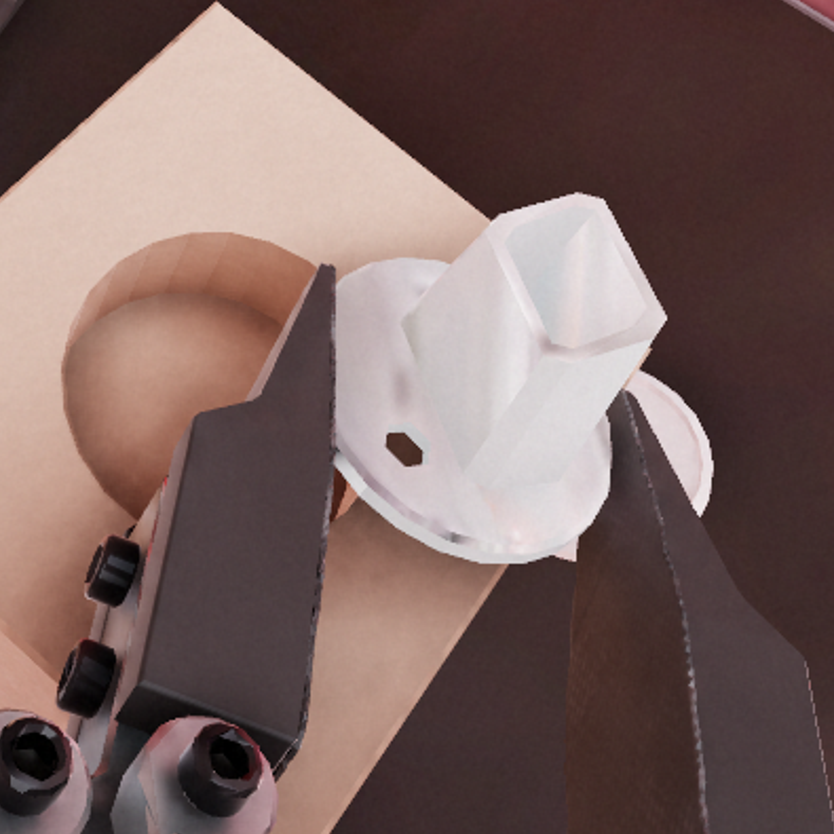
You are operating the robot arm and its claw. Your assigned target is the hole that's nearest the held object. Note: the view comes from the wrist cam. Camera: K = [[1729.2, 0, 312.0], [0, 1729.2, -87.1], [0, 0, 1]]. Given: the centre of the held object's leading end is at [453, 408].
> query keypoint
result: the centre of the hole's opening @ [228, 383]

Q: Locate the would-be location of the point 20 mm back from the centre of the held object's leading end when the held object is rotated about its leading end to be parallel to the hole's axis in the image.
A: [524, 323]
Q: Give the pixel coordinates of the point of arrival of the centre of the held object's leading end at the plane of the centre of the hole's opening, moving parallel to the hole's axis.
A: [429, 438]
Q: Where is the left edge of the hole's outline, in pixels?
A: [61, 364]
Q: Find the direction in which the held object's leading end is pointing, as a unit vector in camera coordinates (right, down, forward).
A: [-0.40, 0.72, 0.57]
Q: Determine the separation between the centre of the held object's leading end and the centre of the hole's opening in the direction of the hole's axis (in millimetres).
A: 7.8 mm
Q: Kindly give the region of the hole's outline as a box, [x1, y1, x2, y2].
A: [61, 232, 389, 553]
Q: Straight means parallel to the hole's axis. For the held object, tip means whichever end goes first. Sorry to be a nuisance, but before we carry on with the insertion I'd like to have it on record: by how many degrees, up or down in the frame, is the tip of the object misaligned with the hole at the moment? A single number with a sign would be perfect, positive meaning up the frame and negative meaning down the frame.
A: -12°
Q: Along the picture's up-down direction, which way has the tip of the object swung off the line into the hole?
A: Downward
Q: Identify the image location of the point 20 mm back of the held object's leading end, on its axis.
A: [548, 289]
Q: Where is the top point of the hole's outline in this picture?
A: [233, 232]
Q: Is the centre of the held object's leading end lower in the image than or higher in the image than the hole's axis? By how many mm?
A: lower, 3.5 mm
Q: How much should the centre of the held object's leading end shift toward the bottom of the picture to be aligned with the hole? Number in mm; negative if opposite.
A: -3.5
